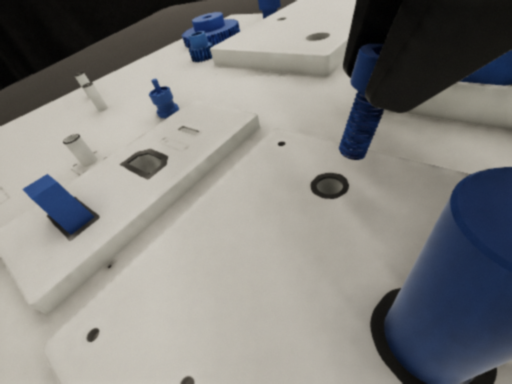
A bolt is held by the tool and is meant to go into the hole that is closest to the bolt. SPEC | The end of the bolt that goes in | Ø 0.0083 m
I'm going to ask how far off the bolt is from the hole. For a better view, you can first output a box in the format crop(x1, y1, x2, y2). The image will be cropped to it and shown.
crop(280, 70, 440, 230)
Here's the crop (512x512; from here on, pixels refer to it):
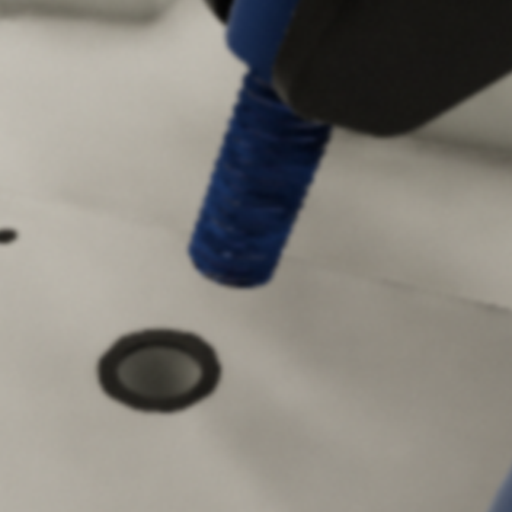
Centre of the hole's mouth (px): (158, 368)
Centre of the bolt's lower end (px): (229, 262)
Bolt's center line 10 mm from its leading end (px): (263, 170)
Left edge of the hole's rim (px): (116, 366)
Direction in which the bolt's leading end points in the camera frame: [-0.04, 0.70, 0.71]
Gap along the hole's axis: 12.7 mm
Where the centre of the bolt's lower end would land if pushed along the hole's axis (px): (219, 357)
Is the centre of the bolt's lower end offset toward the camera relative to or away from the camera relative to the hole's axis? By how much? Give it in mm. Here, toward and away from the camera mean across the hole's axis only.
2.2 mm away
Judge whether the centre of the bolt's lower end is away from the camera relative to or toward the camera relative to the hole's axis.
Away
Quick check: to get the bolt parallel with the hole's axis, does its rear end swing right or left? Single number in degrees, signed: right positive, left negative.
-12
